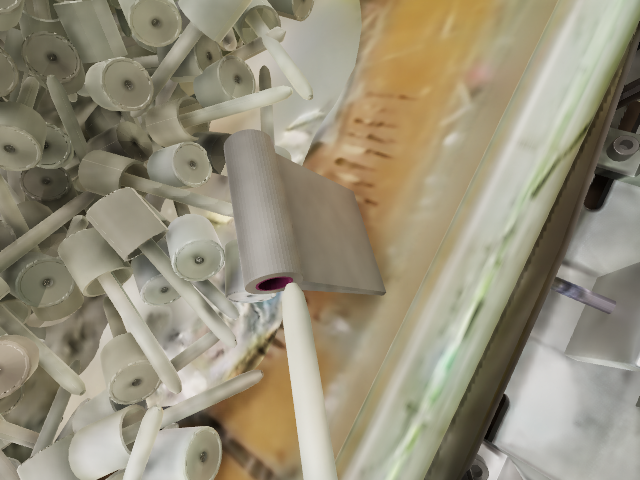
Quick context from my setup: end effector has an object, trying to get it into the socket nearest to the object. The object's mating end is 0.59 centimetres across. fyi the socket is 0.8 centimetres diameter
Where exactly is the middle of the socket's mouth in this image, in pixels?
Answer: [274, 283]
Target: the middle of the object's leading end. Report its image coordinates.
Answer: [291, 283]
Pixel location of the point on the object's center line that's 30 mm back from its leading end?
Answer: [313, 432]
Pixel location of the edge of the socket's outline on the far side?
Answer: [275, 288]
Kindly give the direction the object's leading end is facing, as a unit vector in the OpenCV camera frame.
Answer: [-0.18, -0.86, 0.47]
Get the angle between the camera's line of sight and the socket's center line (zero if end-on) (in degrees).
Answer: 70.9 degrees
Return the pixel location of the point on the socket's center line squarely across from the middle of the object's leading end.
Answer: [276, 294]
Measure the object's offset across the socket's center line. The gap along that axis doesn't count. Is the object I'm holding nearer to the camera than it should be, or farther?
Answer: It's nearer than it should be.
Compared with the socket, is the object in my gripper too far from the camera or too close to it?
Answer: It's too close to the camera.
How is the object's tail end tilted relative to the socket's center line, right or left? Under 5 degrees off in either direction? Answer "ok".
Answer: ok
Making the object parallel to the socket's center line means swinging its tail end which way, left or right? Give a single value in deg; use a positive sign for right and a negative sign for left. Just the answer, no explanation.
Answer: 3.0
